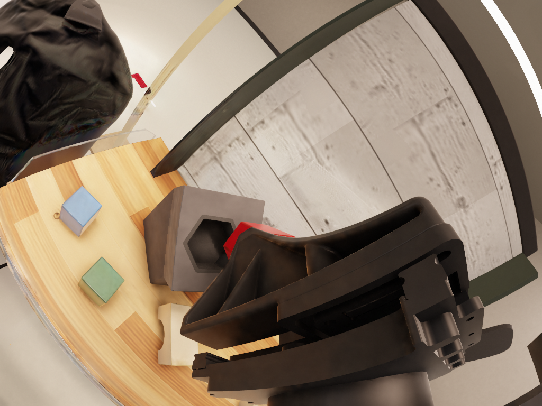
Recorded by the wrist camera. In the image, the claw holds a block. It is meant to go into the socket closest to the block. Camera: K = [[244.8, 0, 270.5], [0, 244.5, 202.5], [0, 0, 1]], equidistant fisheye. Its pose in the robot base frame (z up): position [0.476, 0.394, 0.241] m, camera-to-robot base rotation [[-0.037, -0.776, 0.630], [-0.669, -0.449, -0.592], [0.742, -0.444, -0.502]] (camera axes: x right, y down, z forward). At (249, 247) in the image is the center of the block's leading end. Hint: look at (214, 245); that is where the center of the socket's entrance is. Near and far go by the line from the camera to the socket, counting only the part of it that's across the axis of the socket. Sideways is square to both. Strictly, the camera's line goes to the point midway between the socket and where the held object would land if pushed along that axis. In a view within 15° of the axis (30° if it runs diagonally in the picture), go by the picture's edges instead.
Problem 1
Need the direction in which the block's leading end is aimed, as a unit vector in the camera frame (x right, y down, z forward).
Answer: [-0.47, -0.11, 0.87]
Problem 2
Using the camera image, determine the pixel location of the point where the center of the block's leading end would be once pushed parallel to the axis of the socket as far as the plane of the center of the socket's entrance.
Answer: (235, 242)
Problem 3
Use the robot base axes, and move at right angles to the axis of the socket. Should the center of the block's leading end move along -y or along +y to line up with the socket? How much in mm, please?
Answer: 16.2 mm +y
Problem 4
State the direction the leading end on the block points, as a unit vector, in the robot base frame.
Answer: [0.66, -0.15, -0.74]
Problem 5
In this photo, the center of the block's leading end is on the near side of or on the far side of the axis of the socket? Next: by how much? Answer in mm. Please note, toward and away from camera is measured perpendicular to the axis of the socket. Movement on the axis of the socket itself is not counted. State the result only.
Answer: 16.8 mm to the far side
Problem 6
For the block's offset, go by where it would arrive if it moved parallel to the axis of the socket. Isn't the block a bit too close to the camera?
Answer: No
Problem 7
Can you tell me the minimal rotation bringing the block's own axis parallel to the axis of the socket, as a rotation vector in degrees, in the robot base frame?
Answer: [2, 8, 0]
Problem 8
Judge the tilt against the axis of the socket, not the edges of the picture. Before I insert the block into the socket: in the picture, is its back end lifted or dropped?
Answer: Dropped
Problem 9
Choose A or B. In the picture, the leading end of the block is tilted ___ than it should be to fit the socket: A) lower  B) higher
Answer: B
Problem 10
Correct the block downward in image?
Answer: Yes
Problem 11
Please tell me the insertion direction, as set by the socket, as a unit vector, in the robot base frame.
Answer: [0.55, -0.13, -0.83]
